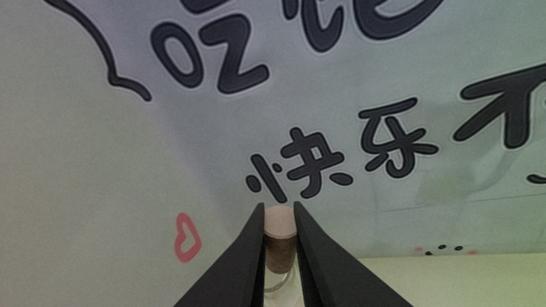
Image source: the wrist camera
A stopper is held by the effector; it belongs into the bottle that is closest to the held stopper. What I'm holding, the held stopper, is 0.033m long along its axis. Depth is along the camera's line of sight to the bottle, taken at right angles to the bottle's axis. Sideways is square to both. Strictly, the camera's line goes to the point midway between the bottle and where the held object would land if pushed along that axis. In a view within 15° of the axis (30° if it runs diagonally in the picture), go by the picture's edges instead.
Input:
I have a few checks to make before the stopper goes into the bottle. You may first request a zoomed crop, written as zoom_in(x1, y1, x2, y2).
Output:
zoom_in(230, 200, 330, 300)
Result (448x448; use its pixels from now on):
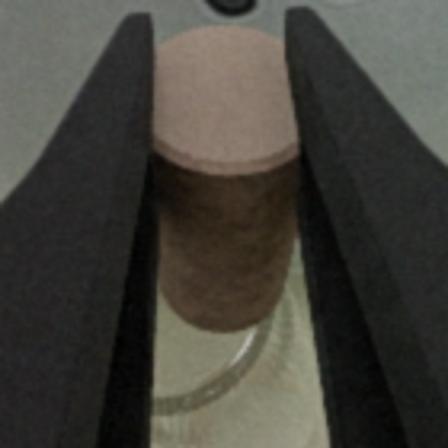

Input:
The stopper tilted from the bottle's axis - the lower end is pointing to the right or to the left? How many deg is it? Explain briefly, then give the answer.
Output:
Lower end at (221, 275)
30 mm back along its center line: (226, 109)
If it were straight, that would be at (149, 141)
The difference has a component of 82.6 px to the right
At about 8.81 px/mm, that's 82.6 / 8.81 = 9.4 mm
Its top leans asin(9.4 / 30) = 18° that way, so its lower end points to the left
So: Left, 18°

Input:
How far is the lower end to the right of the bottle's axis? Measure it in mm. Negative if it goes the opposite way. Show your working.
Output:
Lower end at (221, 275), bottle at (173, 295)
Gap along the axis ≈ 2.5 mm
Pushed straight in, it lands at (226, 284)
Its miss has a component of 51.7 px to the right
Scale that way ≈ 7.79 px/mm
Offset = 51.7 / 7.79 = 6.6 mm
So: 6.6

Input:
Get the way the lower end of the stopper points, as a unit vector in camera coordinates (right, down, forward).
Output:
[0.00, 0.89, 0.46]

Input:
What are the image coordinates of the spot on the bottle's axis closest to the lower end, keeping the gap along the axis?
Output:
(167, 286)
